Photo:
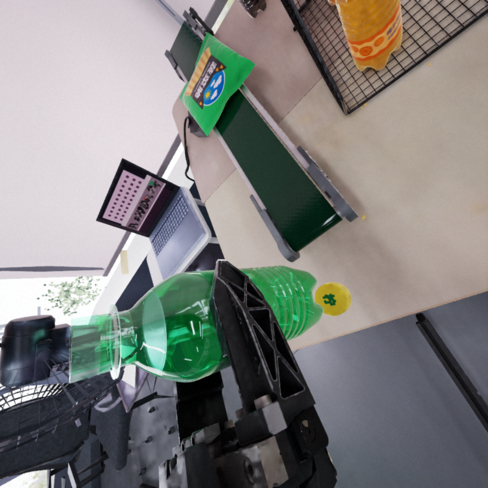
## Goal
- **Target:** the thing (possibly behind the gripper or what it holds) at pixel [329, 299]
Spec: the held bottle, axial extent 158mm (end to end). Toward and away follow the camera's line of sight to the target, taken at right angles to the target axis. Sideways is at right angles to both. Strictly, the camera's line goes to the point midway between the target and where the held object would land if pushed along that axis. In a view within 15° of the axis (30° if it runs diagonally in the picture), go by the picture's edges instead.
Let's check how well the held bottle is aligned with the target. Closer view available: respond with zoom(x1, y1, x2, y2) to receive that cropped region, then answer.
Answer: zoom(240, 250, 350, 360)
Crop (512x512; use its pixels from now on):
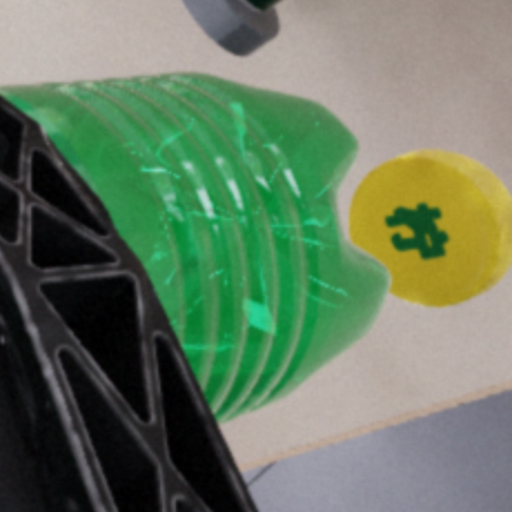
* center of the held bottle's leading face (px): [269, 219]
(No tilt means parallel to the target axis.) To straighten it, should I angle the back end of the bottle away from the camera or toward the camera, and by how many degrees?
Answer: Toward the camera, 10 degrees
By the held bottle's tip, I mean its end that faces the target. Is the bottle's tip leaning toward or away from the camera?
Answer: It's leaning toward the camera.
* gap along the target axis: 21.7 mm
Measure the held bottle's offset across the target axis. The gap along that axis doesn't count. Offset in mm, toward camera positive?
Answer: -17.6 mm
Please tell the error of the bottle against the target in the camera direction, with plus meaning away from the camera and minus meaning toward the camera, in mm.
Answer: +17.6 mm
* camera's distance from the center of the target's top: 21.3 cm
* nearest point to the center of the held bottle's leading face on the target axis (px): [377, 248]
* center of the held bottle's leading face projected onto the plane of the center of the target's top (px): [315, 206]
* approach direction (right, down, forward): [0.64, 0.06, 0.77]
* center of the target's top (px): [417, 231]
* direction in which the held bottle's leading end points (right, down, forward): [0.76, 0.02, 0.64]
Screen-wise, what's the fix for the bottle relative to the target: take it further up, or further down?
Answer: Take it further down on the screen.
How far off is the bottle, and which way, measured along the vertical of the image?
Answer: 11.0 mm toward the top
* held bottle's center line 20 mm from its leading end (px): [202, 235]
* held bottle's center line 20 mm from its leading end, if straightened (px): [219, 234]
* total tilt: 10°
